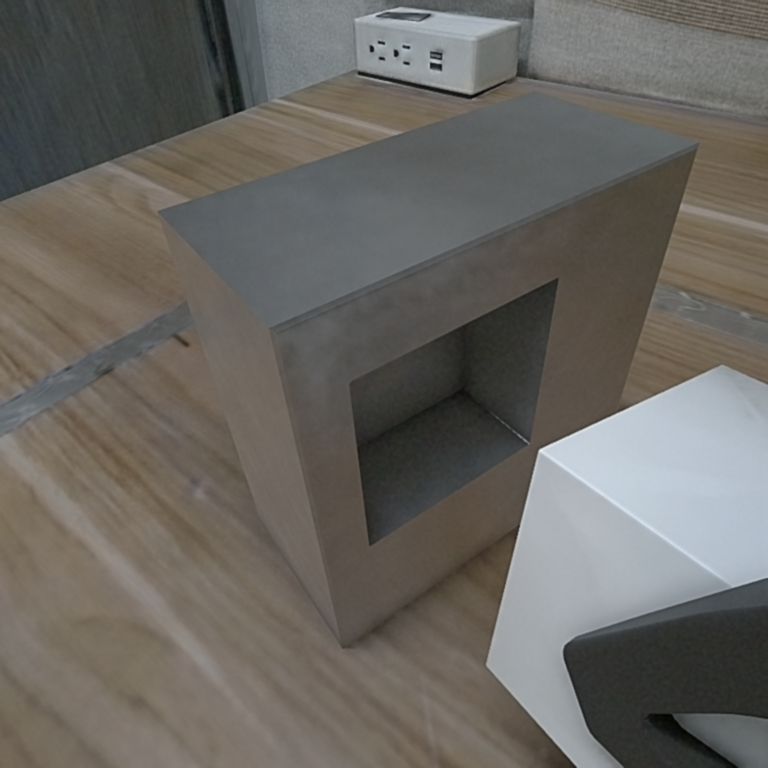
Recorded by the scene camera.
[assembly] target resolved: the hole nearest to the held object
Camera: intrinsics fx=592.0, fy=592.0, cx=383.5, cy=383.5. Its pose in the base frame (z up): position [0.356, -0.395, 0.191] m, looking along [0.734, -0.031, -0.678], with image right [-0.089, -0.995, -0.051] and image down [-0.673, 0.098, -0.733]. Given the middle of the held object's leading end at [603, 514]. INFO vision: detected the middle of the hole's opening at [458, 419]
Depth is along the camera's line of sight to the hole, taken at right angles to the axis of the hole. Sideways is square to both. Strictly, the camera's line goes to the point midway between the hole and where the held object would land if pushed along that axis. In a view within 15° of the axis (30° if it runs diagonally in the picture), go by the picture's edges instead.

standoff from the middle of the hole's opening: 37.6 mm
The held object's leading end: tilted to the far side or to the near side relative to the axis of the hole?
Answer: far side
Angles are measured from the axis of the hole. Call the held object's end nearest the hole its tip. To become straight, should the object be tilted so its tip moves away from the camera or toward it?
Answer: It should be tilted so its tip moves toward the camera.
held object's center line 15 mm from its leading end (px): [673, 565]
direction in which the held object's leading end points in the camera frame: [-0.58, -0.45, 0.68]
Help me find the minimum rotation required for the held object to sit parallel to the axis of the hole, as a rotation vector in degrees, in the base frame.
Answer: [3, -5, -1]
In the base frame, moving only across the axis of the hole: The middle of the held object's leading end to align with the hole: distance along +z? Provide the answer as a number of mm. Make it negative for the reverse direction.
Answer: -1.3
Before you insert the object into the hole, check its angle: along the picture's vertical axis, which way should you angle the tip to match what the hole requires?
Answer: Up
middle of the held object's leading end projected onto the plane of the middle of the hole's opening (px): [474, 406]
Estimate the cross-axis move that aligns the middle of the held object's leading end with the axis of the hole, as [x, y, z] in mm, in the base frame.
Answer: [-2.3, 4.0, -1.3]
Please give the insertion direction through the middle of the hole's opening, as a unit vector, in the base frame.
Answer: [0.87, 0.50, 0.00]
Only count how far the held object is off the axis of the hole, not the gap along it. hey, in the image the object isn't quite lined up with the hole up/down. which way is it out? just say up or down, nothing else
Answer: up
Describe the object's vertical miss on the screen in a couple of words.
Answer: Too far up
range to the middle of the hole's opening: 13.9 cm
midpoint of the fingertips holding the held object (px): [678, 604]
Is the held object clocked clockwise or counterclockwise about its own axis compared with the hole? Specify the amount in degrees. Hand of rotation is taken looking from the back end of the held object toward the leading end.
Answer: 12 degrees clockwise
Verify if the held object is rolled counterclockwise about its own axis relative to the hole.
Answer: no
